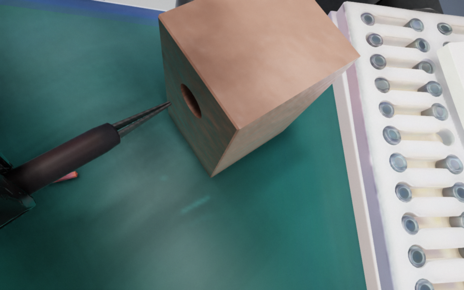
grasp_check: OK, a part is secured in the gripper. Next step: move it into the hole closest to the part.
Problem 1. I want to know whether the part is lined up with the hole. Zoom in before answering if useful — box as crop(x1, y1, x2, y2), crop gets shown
crop(100, 10, 270, 180)
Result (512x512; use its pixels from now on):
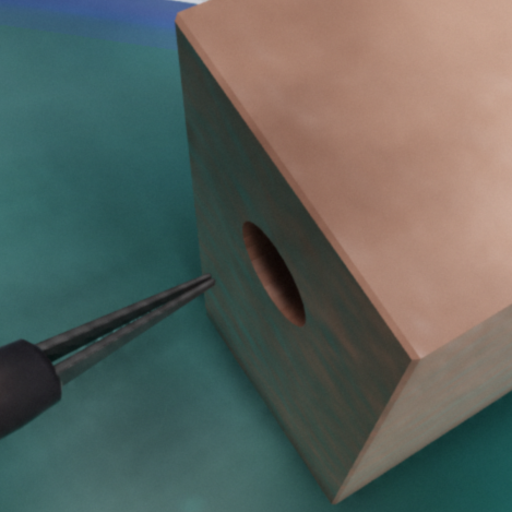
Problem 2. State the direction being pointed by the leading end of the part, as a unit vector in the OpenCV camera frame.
[0.73, -0.51, 0.45]
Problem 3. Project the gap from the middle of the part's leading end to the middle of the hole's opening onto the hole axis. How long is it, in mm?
5.8 mm
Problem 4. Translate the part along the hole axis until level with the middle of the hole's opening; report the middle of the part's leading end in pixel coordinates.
[253, 257]
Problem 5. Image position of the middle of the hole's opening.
[273, 275]
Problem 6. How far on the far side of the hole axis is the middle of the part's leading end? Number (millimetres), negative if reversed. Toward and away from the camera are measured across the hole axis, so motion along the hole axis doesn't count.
4.6
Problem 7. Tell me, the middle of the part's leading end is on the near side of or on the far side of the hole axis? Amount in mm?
far side, 4.6 mm
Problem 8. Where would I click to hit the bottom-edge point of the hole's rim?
[301, 327]
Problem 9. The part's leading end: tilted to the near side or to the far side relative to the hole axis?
far side
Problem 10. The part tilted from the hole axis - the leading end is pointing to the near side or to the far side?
far side
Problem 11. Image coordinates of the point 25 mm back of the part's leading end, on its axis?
[24, 379]
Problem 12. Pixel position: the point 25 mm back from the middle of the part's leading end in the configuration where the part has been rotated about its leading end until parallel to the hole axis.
[21, 377]
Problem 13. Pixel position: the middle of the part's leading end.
[212, 278]
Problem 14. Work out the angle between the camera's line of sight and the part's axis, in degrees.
69.3 degrees
